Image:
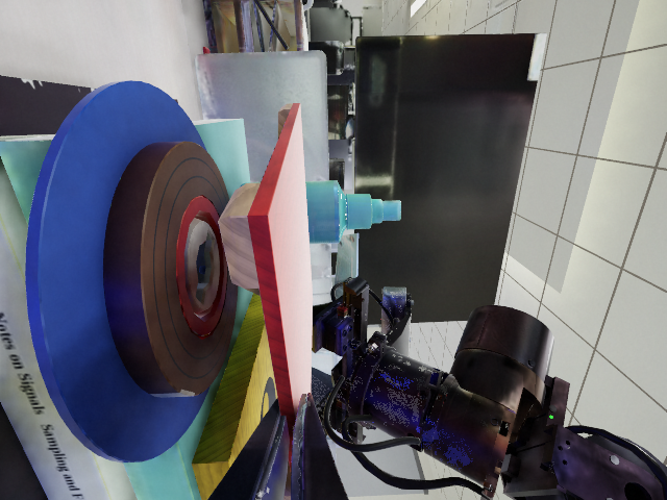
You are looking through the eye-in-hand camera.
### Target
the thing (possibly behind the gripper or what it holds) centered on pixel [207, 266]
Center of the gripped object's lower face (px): x=281, y=282
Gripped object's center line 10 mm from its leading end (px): x=303, y=281
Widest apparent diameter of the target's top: 253 px
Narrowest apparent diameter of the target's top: 96 px
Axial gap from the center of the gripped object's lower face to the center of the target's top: 26 mm
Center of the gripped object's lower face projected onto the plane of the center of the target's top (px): x=222, y=284
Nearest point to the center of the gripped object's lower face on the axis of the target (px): x=274, y=264
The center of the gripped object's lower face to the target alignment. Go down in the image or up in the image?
Up
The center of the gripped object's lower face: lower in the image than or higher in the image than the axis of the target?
Lower
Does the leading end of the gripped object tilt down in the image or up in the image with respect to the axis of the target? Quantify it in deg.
0°
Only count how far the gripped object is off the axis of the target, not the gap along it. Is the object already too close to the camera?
No
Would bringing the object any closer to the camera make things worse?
No
